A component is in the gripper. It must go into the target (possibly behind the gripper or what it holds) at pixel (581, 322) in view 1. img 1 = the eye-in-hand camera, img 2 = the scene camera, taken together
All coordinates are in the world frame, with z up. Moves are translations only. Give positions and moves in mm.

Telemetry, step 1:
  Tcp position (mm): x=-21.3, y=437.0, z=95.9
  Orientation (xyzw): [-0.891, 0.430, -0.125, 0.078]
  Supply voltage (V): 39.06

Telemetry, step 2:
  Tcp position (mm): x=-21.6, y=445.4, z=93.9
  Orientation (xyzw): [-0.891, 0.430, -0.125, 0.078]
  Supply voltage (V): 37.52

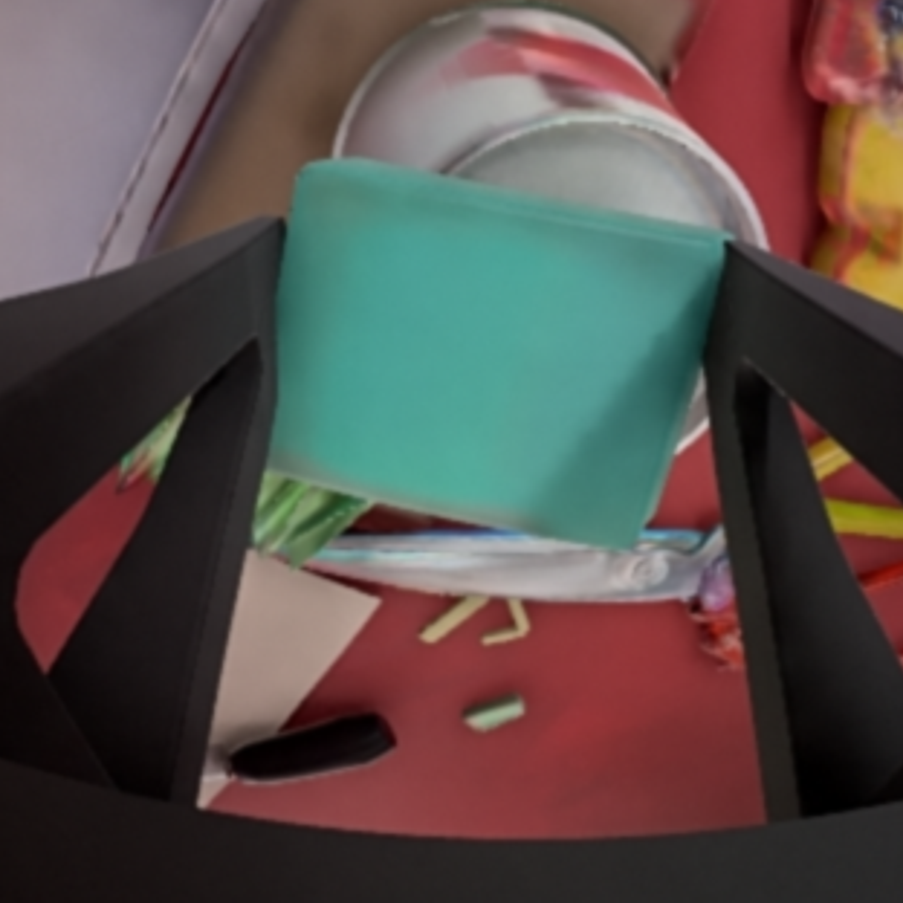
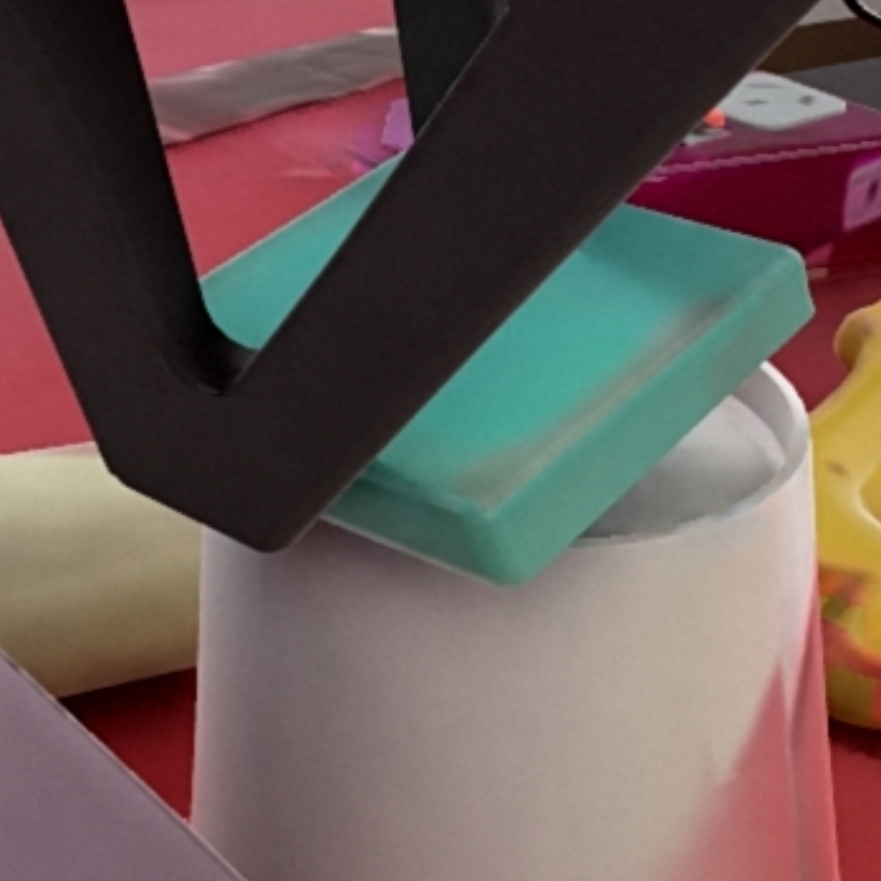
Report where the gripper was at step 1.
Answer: x=-21.3, y=437.0, z=95.9
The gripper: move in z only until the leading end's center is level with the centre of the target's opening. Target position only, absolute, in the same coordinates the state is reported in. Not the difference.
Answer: x=-21.6, y=445.4, z=87.1
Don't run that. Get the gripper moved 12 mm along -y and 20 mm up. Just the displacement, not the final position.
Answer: x=0.0, y=-12.0, z=20.0
